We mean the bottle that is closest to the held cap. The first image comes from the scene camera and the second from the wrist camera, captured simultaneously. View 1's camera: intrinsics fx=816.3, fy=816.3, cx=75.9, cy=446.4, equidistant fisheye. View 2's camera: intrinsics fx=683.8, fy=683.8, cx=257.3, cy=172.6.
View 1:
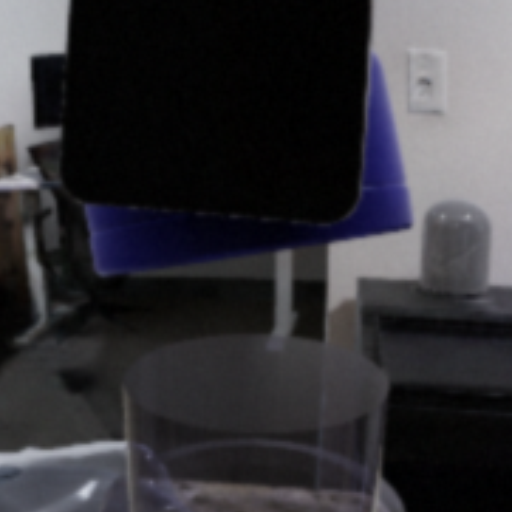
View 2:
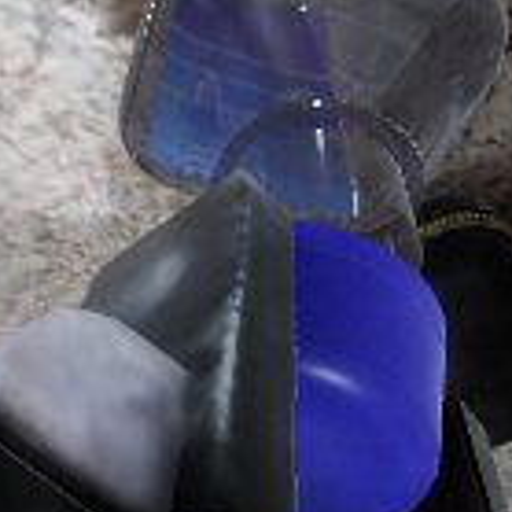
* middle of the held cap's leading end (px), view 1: (255, 248)
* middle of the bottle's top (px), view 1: (256, 376)
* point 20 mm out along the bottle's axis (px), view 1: (254, 164)
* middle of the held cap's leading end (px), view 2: (308, 319)
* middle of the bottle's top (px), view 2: (325, 265)
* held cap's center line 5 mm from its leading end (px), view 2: (300, 354)
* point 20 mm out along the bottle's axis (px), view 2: (340, 399)
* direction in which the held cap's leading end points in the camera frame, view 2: [0.23, -0.59, 0.77]
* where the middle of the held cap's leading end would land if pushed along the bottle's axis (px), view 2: (302, 250)
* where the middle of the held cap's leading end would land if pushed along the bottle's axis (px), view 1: (255, 360)

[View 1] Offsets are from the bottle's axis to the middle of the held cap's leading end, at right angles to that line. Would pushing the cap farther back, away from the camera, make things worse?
Yes

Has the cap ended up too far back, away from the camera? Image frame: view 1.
Yes

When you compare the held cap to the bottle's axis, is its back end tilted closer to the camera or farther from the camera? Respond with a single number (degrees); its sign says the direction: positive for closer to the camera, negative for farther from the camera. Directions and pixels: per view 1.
-11

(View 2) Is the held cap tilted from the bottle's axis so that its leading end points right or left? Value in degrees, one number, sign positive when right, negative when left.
14

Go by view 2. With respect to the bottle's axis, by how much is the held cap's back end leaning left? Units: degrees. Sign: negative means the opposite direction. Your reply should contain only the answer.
14

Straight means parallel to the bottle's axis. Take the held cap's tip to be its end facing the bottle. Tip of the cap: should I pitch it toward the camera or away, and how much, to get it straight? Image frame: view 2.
Toward, 2°

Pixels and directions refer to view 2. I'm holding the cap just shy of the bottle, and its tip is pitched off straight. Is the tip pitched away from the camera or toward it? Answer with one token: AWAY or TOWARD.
AWAY
